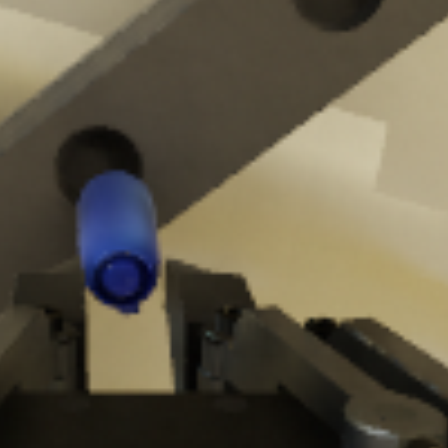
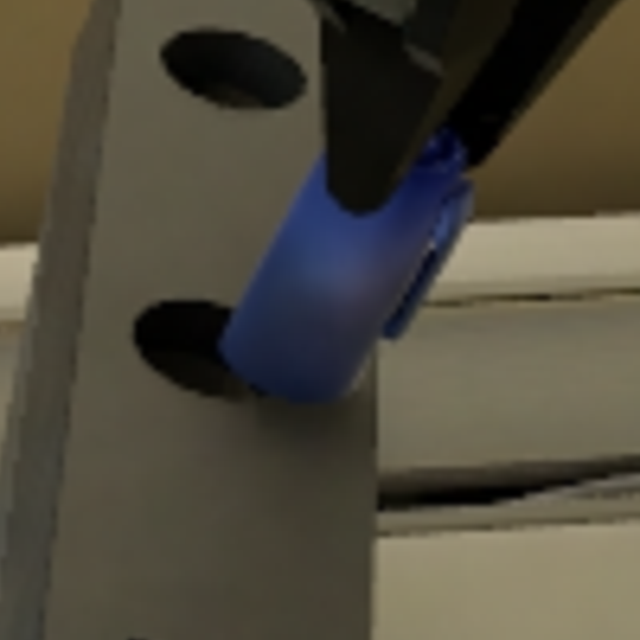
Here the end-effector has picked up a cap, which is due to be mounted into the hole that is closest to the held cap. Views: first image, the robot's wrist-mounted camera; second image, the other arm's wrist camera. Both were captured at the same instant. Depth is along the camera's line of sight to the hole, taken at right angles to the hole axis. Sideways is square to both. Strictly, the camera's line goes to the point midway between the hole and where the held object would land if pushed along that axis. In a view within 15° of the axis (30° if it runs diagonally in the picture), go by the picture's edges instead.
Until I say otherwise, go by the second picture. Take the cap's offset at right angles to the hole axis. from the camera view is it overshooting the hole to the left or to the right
to the right
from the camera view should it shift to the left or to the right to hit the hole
to the left
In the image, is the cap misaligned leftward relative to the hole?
No
